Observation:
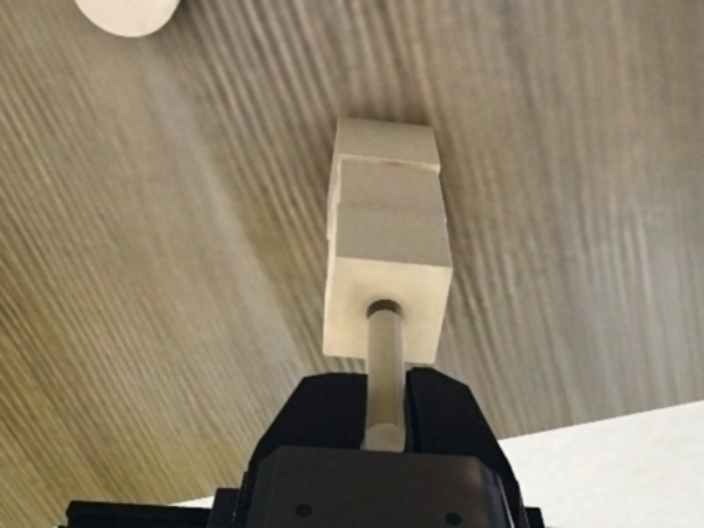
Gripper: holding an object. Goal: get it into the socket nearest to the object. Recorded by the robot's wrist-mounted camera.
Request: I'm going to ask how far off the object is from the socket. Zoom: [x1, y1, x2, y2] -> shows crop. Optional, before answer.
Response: [280, 260, 470, 450]
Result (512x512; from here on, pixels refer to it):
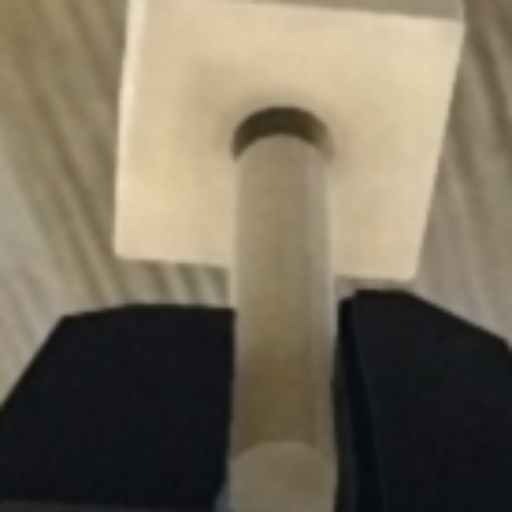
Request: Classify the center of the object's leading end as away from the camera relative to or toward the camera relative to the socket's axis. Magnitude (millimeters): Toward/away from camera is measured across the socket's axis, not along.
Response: 0.3 mm toward
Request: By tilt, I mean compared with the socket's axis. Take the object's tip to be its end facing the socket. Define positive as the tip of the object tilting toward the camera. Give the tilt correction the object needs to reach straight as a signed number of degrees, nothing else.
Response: 9
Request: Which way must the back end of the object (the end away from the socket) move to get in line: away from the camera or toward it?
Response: Away from the camera
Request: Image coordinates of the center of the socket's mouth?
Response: (282,148)
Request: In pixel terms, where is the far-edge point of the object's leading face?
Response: (283,216)
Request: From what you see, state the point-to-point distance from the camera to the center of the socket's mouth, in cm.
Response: 20.9 cm
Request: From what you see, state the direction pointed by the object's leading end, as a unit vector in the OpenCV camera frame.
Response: [0.03, -0.42, 0.91]
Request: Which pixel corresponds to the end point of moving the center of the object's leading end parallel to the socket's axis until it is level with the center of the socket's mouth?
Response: (279,146)
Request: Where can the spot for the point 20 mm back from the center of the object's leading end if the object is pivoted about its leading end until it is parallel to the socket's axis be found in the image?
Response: (289,323)
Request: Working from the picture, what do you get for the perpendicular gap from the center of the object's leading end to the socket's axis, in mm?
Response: 0.4
